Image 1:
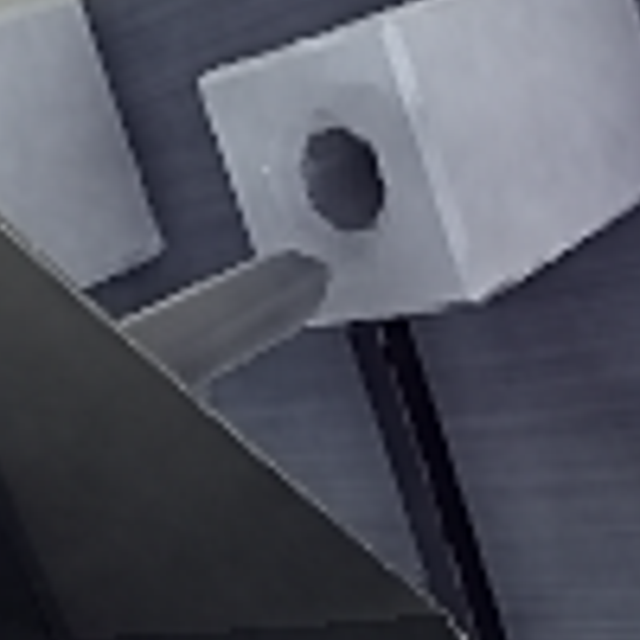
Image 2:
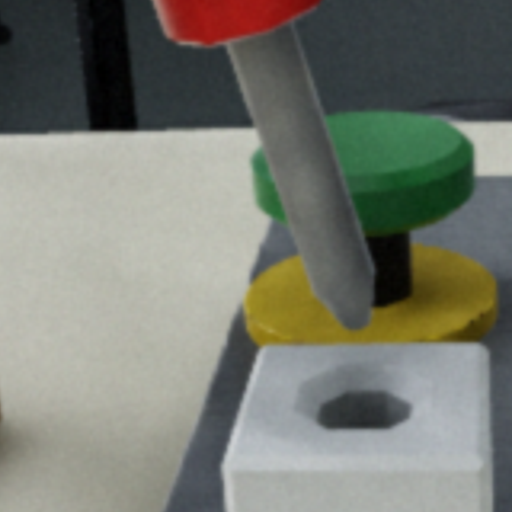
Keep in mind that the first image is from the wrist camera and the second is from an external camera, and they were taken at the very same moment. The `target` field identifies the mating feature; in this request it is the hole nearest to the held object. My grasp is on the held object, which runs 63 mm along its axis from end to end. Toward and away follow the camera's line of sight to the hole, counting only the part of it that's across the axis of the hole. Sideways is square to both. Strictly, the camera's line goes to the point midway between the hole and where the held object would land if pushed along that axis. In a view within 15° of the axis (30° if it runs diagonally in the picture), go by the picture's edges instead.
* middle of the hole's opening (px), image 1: [326, 187]
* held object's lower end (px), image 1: [318, 272]
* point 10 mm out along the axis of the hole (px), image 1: [243, 225]
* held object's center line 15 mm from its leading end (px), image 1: [217, 324]
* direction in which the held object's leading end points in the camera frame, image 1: [0.56, -0.17, 0.81]
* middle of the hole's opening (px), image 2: [363, 395]
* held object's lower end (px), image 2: [359, 325]
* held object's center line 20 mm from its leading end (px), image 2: [297, 144]
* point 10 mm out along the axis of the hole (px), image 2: [357, 301]
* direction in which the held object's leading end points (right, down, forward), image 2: [0.30, 0.89, 0.35]
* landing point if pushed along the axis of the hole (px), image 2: [361, 366]
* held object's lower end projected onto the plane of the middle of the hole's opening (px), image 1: [354, 254]
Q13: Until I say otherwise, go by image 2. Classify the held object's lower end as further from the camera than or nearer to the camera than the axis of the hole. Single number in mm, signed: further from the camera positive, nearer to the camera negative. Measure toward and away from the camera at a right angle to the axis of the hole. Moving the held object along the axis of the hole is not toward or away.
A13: 6.0
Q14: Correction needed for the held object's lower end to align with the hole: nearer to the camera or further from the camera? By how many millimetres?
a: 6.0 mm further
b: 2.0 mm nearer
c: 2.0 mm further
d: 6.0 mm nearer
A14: d
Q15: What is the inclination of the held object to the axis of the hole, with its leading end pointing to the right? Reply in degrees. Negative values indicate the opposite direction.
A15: 14
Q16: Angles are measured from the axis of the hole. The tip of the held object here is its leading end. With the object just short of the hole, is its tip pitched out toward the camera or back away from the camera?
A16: Back away from the camera
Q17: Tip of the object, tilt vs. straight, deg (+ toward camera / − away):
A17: -2°
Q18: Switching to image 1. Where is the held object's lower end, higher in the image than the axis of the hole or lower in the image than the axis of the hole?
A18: lower
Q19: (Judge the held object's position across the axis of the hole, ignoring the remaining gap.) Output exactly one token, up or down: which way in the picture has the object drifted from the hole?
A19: down
